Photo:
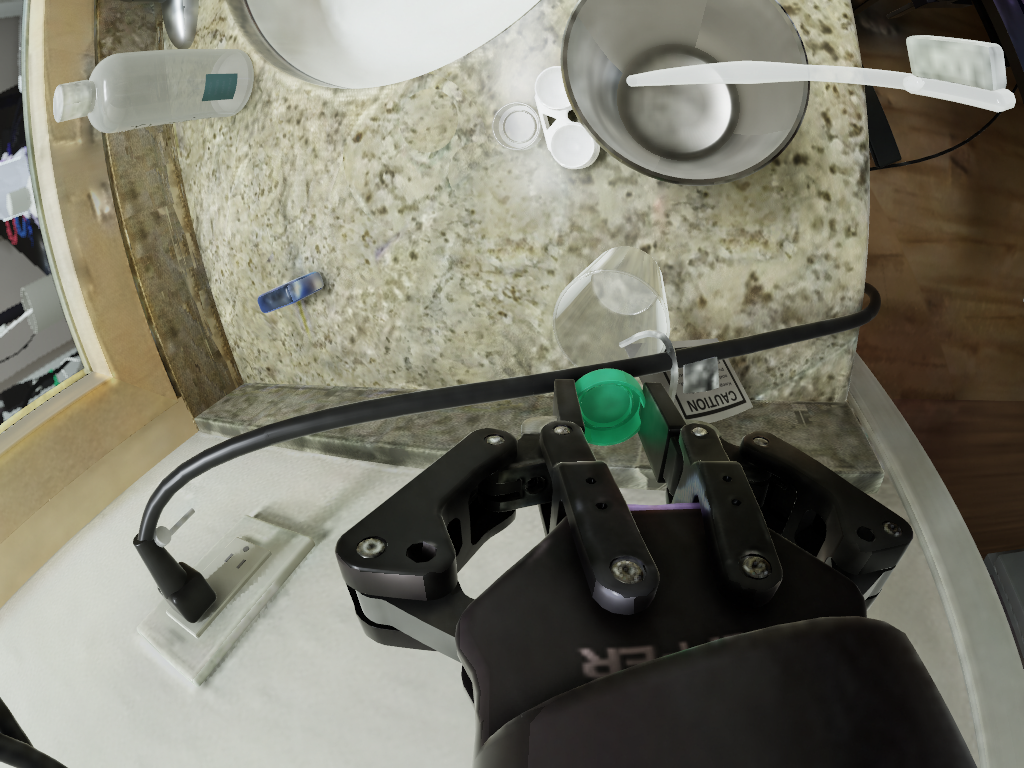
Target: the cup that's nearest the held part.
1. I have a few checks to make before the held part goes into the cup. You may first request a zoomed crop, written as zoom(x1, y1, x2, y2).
zoom(470, 210, 750, 490)
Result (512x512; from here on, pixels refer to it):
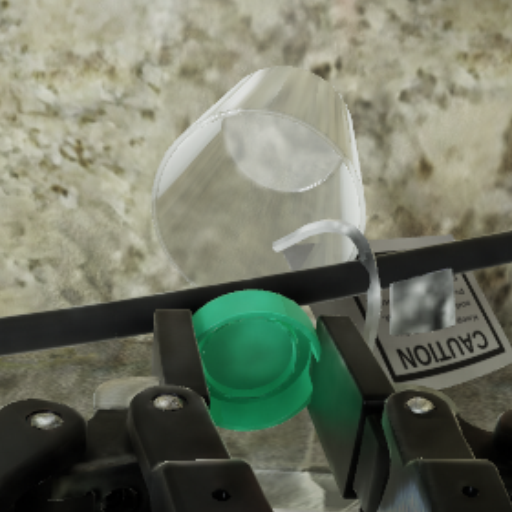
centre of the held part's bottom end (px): (246, 349)
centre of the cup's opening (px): (256, 214)
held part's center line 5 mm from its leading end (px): (249, 362)
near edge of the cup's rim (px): (284, 118)
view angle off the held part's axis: 36°
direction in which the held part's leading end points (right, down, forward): [0.05, -0.54, 0.84]
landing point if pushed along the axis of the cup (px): (267, 278)
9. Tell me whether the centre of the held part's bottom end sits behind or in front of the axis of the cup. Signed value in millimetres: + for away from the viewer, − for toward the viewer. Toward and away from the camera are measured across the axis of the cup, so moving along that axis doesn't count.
15
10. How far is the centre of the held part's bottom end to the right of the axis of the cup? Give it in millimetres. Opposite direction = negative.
7
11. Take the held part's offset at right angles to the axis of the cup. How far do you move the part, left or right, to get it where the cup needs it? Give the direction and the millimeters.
7 mm left
